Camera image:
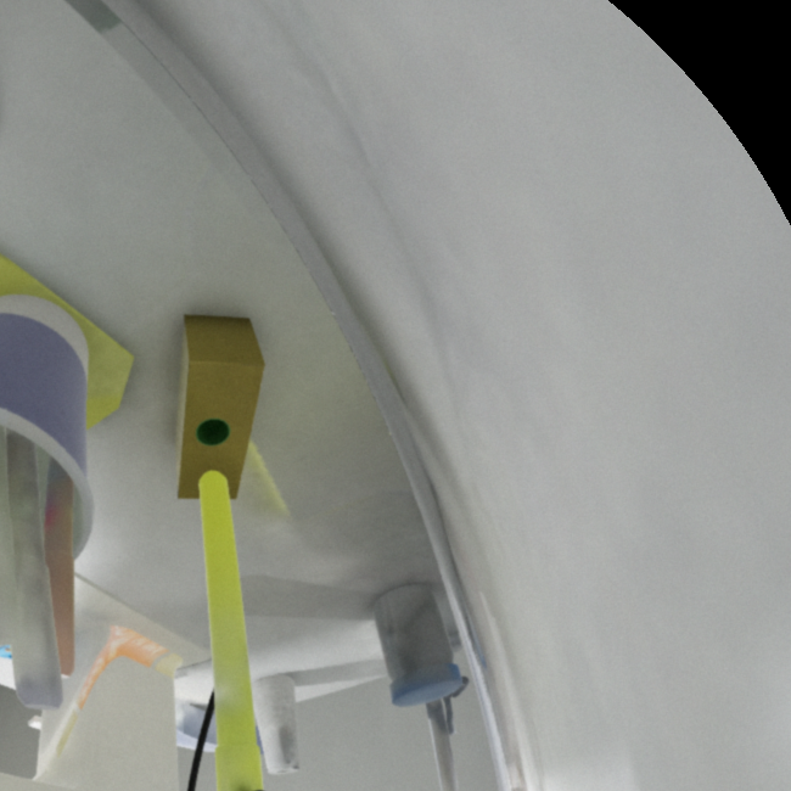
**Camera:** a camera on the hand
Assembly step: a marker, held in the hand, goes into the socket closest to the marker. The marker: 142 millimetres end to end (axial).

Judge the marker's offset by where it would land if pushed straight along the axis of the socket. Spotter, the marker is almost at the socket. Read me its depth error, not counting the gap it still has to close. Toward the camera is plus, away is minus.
-4.2 mm
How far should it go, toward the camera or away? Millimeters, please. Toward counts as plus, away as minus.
+4.2 mm
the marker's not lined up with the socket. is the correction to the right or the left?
to the right
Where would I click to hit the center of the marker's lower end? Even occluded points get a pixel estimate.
(212, 477)
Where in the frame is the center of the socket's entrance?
(212, 432)
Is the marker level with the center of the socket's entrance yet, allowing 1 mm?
no
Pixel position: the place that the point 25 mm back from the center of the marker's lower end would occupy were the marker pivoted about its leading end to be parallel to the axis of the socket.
(217, 528)
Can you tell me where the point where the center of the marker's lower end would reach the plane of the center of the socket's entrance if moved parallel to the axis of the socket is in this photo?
(207, 440)
